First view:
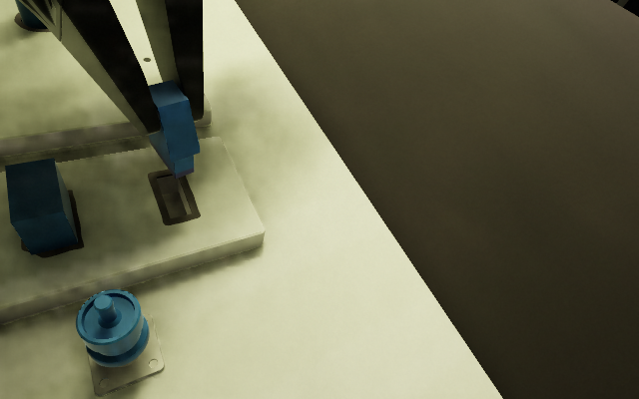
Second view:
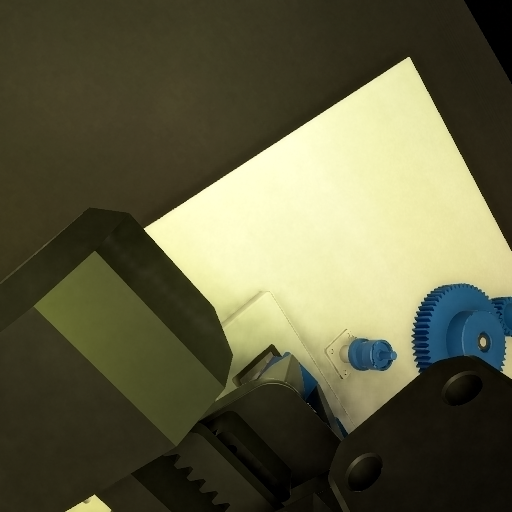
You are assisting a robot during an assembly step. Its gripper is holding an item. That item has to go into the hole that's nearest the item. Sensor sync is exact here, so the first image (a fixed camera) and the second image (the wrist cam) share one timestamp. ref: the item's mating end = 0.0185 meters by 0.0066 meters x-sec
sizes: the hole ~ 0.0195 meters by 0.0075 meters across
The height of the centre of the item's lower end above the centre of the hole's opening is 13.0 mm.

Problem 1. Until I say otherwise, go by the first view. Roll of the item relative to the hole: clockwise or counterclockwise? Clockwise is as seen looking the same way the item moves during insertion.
counterclockwise

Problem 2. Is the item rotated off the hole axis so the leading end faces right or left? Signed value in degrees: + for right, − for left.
0

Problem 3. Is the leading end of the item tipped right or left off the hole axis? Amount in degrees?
0°

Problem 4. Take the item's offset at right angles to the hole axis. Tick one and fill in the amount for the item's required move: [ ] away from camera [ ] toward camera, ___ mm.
Toward camera, 5.8 mm

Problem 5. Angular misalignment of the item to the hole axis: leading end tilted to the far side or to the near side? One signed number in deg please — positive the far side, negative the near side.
0

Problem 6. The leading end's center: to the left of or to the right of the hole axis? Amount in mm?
right, 0.4 mm
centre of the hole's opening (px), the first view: (173,194)
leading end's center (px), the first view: (171,156)
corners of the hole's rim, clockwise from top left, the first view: (155,176), (177,172), (192,213), (170,218)
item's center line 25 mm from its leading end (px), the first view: (165,95)
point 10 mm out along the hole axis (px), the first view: (172,175)
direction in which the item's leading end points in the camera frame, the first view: [-0.21, 0.62, 0.76]
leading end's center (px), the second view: (265,379)
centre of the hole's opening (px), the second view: (260,372)
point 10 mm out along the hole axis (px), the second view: (272,373)
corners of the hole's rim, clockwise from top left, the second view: (239,379), (271,350), (280,364), (248,394)
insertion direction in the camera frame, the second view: [-0.50, 0.12, 0.86]
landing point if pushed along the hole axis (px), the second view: (249,377)
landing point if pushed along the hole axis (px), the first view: (173,182)
